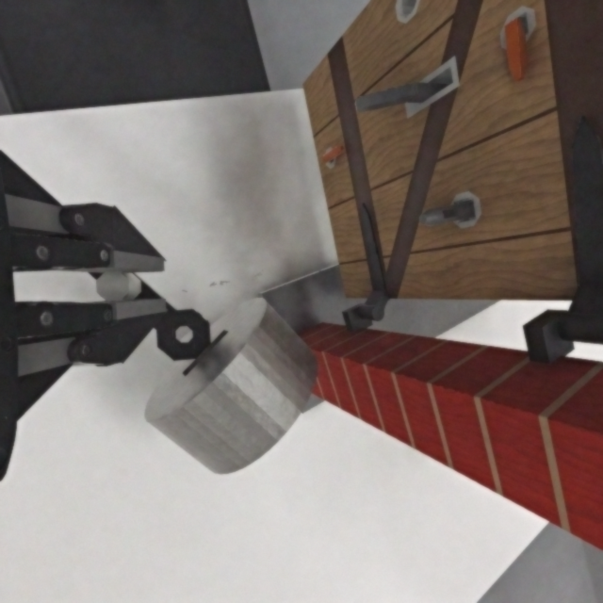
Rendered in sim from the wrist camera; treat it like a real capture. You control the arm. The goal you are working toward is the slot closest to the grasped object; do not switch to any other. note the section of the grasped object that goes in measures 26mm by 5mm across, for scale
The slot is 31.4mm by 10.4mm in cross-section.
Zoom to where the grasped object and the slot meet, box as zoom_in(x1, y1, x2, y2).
zoom_in(100, 220, 270, 390)
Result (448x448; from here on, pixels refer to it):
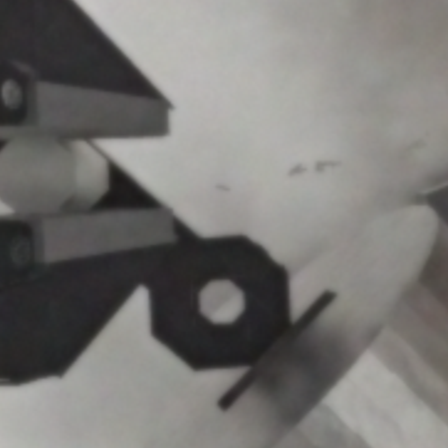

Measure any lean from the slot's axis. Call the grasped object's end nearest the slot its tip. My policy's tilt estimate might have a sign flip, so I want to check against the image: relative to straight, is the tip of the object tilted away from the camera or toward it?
The tip is tilted toward the camera.

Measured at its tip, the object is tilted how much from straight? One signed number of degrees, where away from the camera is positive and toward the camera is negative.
-10°

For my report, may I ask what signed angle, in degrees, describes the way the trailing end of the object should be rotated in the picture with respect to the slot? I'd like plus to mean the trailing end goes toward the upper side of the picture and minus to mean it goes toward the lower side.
+2°

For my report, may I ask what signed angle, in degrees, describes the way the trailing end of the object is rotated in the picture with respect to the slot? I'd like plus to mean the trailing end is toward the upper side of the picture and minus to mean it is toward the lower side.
-2°

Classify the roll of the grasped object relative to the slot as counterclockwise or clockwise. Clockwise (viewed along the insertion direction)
Clockwise

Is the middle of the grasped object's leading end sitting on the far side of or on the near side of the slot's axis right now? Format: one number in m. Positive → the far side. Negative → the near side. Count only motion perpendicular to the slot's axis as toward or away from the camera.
-0.0022
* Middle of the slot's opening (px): (277, 348)
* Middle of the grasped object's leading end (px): (272, 344)
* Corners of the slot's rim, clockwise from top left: (325, 289), (338, 294), (223, 413), (216, 402)
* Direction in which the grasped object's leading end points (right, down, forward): [0.71, 0.68, 0.18]
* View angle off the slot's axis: 76°
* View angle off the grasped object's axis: 86°
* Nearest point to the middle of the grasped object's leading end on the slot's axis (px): (270, 342)
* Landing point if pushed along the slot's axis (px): (278, 350)
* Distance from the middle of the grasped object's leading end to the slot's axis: 0.0022 m
